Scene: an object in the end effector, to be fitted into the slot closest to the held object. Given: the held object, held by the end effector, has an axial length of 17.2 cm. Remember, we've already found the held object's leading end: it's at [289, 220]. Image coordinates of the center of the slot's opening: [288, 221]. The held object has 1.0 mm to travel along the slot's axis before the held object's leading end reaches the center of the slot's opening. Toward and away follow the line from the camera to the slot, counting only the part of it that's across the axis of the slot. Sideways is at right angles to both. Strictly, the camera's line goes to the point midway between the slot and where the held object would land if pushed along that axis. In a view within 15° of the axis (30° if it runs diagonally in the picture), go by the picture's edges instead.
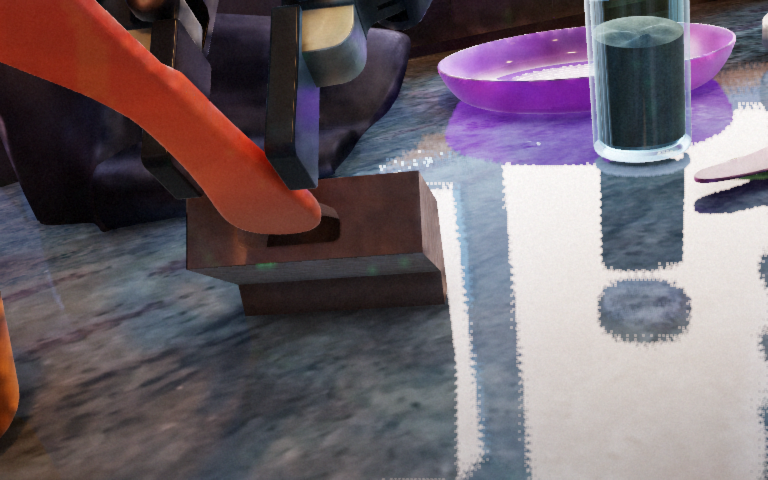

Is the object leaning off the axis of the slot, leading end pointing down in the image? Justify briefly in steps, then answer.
Leading end at [289, 220]
50 mm back along its center line: [222, 160]
If it were straight, that would be at [218, 178]
The difference has a component of 17.2 px up in the image
At about 4.6 px/mm, that's 17.2 / 4.6 = 3.7 mm
Its tail end leans asin(3.7 / 50) = 4° that way, so its leading end points down in the image
Answer: Yes

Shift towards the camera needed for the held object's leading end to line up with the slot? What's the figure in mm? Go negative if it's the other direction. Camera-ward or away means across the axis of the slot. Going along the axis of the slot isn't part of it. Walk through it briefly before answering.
Leading end at [289, 220], slot at [288, 221]
Gap along the axis ≈ 1.0 mm
Pushed straight in, it lands at [290, 221]
Its miss has a component of 2.3 px closer to the camera
Scale that way ≈ 3.36 px/mm
Offset = 2.3 / 3.36 = 0.7 mm
Answer: -0.7

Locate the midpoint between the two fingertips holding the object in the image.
[231, 178]

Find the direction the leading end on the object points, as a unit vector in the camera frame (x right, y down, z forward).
[0.18, 0.24, 0.95]

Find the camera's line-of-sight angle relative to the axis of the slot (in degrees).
21

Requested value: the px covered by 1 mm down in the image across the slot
3.6

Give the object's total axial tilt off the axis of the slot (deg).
5
